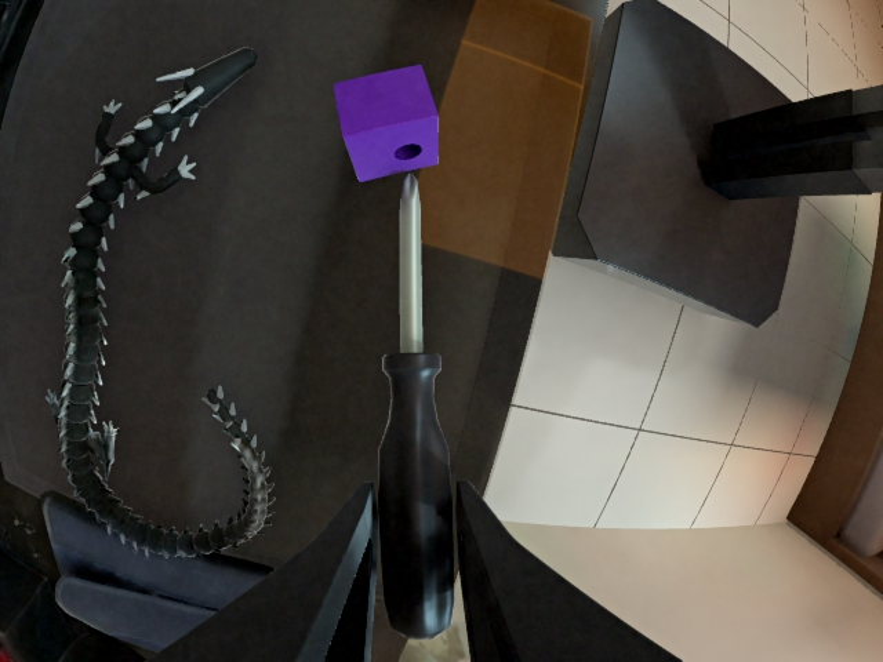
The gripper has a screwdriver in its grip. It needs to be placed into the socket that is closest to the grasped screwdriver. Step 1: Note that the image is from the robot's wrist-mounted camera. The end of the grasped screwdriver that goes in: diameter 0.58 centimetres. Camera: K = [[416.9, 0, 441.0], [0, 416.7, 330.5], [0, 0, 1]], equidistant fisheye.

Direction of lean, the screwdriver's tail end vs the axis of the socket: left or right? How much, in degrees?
Left, 13°

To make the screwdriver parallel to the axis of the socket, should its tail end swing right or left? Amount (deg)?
Right, 13°

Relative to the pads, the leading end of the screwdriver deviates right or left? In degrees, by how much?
0°

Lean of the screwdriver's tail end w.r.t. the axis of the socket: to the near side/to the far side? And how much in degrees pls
Near side, 1°

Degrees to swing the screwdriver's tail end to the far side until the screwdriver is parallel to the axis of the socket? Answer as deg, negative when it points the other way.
1

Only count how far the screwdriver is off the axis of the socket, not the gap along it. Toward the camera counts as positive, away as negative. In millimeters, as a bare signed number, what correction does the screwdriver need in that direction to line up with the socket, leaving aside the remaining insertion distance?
9

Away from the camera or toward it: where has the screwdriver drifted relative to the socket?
Away from it
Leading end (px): (410, 174)
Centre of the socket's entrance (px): (408, 152)
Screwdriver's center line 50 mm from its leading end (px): (411, 346)
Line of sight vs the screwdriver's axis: 60°
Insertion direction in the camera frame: [-0.24, -0.96, 0.14]
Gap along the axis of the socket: 2 mm
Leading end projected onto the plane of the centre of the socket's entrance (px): (408, 168)
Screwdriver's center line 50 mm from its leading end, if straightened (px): (453, 341)
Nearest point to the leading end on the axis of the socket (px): (409, 158)
